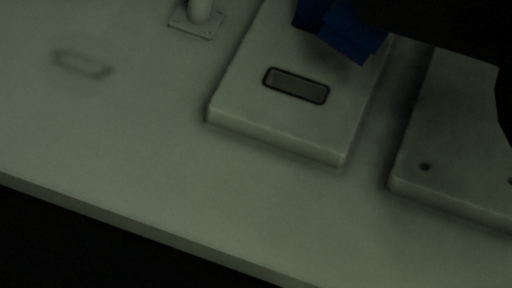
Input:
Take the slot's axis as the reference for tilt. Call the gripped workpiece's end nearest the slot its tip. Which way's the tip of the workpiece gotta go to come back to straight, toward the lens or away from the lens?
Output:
Toward
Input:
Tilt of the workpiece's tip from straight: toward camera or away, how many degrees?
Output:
Away, 8°
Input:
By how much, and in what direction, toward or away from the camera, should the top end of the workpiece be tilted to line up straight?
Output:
8° away from the camera
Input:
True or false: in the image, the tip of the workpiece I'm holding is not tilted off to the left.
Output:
False
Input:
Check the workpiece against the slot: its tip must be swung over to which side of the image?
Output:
Right
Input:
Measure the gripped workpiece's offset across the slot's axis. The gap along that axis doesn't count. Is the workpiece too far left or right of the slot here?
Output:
right
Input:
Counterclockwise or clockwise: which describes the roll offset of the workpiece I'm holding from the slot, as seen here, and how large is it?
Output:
Clockwise, 8°.
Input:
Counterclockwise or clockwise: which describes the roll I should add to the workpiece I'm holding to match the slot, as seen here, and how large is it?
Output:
Counterclockwise, 8°.
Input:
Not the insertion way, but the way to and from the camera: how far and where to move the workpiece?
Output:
2.4 mm farther from the camera
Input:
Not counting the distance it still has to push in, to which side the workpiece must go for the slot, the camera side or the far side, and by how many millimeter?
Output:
To the far side, 2.4 mm.
